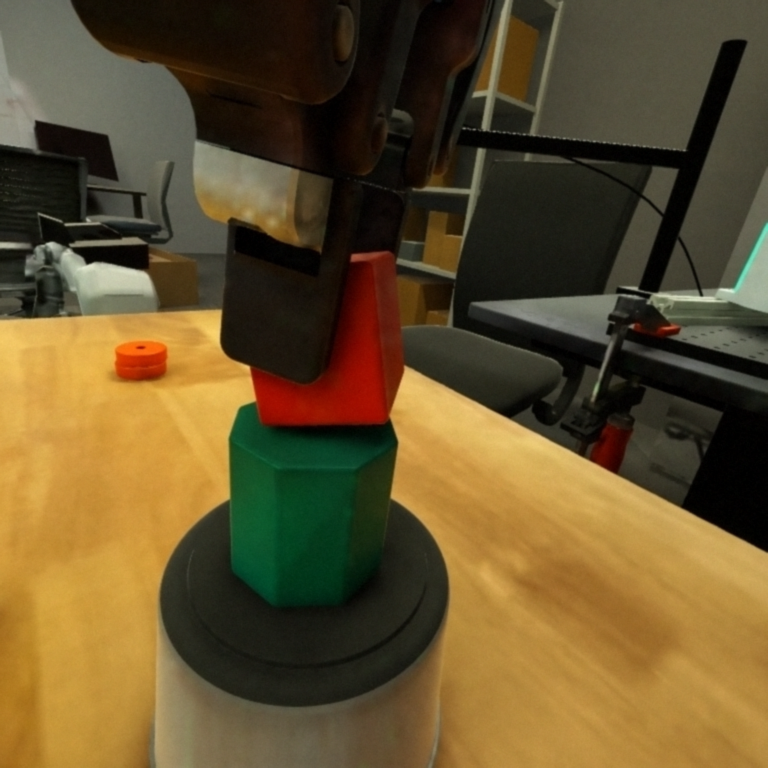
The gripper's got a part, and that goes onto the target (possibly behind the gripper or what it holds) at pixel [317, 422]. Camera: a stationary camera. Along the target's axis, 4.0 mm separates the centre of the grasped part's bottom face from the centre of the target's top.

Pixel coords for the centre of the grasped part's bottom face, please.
[341, 397]
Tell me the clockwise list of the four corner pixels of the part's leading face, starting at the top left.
[307, 377], [405, 373], [388, 425], [258, 428]
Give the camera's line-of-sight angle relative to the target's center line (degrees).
62°
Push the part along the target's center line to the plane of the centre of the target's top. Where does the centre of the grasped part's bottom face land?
[339, 412]
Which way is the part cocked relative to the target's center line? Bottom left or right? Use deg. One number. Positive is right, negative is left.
+12
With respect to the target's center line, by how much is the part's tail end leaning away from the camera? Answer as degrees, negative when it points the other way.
+4
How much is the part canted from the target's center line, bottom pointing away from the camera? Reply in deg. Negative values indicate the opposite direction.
-4
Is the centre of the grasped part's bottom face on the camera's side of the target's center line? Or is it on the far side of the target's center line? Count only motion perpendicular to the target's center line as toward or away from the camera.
far side
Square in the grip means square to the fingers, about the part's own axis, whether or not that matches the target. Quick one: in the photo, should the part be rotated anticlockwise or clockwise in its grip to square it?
It should be rotated clockwise in its grip.
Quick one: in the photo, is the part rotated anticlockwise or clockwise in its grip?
It's rotated anticlockwise in its grip.
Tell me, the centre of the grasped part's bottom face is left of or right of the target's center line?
right
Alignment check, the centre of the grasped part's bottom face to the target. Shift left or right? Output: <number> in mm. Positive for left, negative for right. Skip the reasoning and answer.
+5.3
